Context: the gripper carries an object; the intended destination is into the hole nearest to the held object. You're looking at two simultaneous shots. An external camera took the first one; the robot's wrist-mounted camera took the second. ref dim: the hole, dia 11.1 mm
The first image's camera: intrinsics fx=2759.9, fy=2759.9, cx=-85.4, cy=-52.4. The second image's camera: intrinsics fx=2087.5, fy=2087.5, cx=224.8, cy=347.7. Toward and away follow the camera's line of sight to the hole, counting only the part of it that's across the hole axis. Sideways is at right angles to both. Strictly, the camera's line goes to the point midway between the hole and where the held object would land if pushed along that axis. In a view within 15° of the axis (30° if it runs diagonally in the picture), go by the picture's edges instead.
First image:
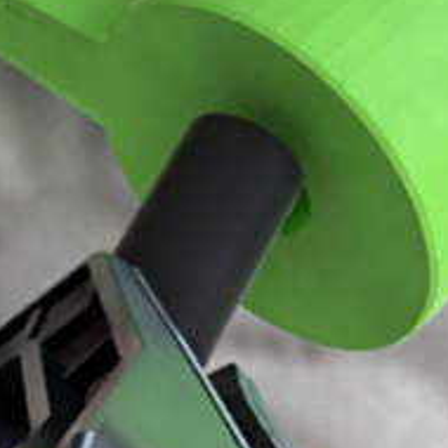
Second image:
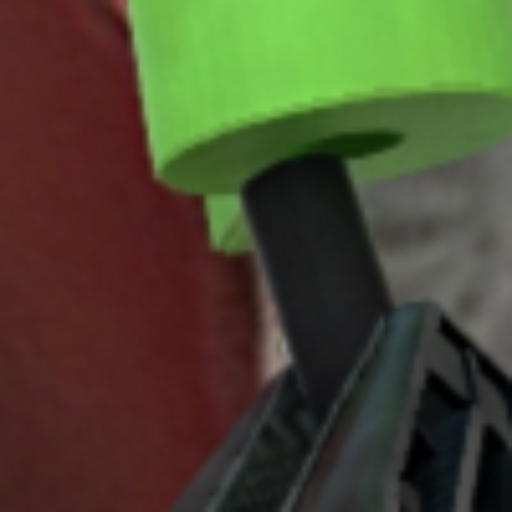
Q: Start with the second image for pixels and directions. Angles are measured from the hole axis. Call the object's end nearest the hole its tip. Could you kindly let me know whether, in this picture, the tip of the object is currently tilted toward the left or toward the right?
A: The tip is tilted toward the left.
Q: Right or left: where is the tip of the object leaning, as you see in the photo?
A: left
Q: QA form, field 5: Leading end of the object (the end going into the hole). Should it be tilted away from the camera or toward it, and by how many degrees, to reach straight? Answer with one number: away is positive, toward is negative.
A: -12.7°
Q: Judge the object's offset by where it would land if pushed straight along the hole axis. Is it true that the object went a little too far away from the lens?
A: No
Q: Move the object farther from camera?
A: Yes
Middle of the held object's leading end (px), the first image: (243, 158)
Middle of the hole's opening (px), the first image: (256, 180)
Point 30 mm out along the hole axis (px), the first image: (6, 410)
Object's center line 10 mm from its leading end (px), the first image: (190, 253)
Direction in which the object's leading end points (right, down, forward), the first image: [0.47, -0.68, 0.56]
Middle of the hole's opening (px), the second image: (345, 147)
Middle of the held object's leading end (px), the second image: (292, 181)
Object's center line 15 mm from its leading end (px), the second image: (343, 332)
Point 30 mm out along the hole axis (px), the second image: (401, 476)
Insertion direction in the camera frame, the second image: [-0.16, -0.98, 0.13]
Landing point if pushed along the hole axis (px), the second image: (287, 151)
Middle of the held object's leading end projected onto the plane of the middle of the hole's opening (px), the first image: (265, 138)
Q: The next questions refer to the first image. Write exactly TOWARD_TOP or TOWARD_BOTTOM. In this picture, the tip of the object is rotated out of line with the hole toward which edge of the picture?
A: TOWARD_TOP
